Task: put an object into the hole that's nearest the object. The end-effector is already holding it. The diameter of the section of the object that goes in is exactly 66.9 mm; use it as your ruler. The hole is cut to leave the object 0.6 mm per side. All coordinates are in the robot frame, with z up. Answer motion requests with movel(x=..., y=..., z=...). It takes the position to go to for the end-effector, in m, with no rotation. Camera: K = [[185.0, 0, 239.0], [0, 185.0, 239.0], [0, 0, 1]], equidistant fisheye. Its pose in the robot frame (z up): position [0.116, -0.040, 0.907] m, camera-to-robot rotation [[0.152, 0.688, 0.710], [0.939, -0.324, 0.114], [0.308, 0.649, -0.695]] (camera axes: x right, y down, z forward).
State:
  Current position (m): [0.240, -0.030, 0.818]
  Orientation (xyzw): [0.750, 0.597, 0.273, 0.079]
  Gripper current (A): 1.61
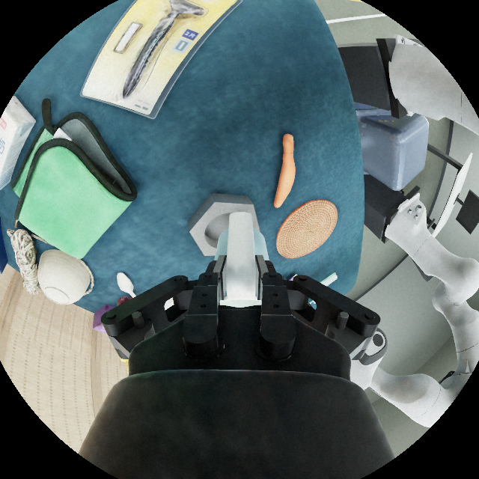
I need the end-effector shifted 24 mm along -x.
movel(x=0.216, y=-0.030, z=0.818)
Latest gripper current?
1.61 A
